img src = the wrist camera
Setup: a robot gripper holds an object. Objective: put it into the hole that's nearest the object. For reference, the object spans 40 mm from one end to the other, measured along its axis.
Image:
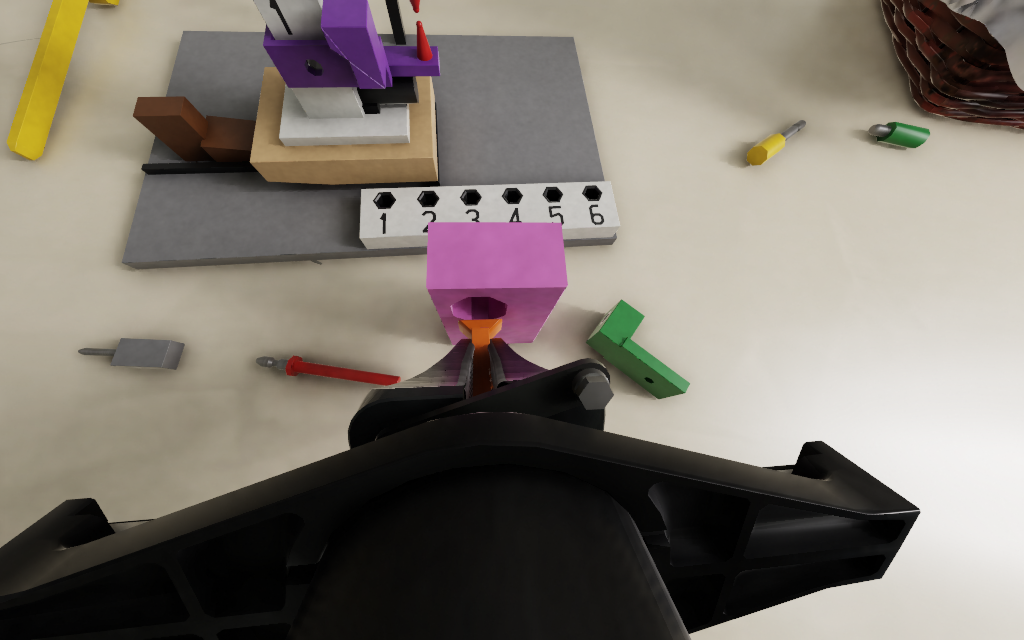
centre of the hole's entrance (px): (479, 310)
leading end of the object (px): (480, 323)
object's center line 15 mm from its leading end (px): (481, 356)
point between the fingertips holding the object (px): (481, 361)
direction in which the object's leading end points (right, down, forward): [-0.06, -0.94, 0.33]
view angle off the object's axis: 71°
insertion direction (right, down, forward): [-0.05, -0.96, 0.29]
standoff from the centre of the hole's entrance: 3.1 mm
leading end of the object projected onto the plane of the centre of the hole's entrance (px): (480, 316)
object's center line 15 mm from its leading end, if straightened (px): (481, 356)
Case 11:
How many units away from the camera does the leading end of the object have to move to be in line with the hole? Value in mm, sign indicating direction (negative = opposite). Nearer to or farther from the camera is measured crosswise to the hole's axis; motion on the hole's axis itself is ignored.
-8.5
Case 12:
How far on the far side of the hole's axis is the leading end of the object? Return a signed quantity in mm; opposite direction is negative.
+8.5
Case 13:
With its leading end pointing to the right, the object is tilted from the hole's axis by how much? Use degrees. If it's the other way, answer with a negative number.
-1
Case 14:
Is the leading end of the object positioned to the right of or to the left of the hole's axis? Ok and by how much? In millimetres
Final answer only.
0.3 mm right
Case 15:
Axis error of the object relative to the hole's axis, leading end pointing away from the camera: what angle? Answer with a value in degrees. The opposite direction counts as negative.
+2
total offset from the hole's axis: 8.5 mm
